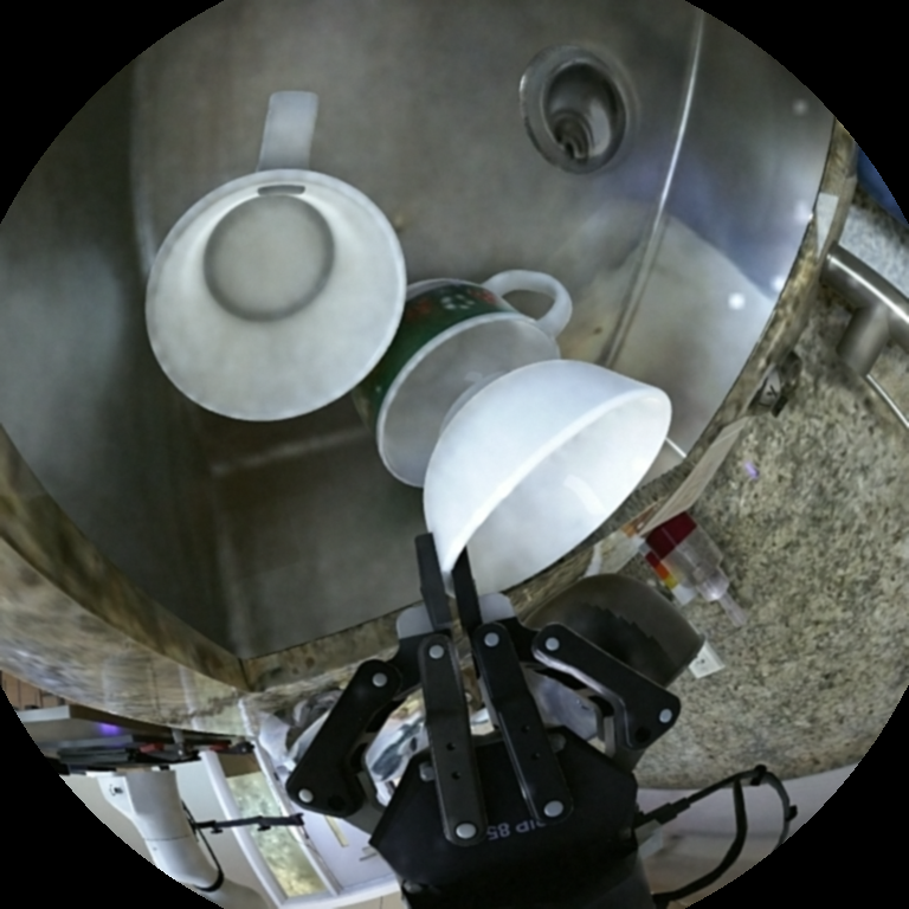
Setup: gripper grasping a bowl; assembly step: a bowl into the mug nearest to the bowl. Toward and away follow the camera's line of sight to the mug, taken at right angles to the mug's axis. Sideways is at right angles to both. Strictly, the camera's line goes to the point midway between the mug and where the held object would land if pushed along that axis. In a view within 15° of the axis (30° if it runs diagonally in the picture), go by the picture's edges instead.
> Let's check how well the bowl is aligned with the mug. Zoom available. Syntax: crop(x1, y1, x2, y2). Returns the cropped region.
crop(270, 250, 620, 600)
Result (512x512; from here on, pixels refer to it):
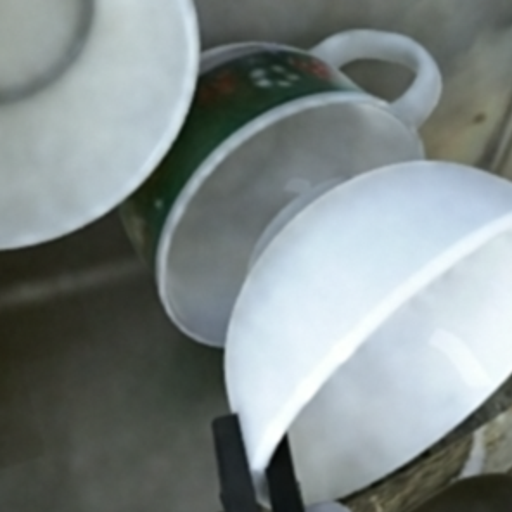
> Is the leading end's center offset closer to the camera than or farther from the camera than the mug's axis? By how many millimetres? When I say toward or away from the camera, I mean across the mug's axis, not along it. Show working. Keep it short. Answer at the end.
Leading end at [323, 250], mug at [308, 240]
Gap along the axis ≈ 12.4 mm
Pushed straight in, it lands at [305, 229]
Its miss has a component of 9.9 px closer to the camera
Scale that way ≈ 1.64 px/mm
Offset = 9.9 / 1.64 = 6.0 mm
So: 6.0 mm closer
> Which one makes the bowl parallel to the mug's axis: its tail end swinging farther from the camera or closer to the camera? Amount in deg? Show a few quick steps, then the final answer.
If it were straight, the bowl would be seen about 55° from end-on
It's seen about 54° from end-on
Its tail end leans 55 - 54 = 1° closer to the camera, so its leading end points farther from the camera
So: 1° farther
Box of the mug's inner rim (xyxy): [167, 103, 423, 345]
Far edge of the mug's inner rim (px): [357, 295]
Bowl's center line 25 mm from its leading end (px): [365, 296]
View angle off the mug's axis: 53°
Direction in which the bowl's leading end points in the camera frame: [-0.49, -0.65, 0.58]
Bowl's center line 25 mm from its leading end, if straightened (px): [364, 296]
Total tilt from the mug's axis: 1°
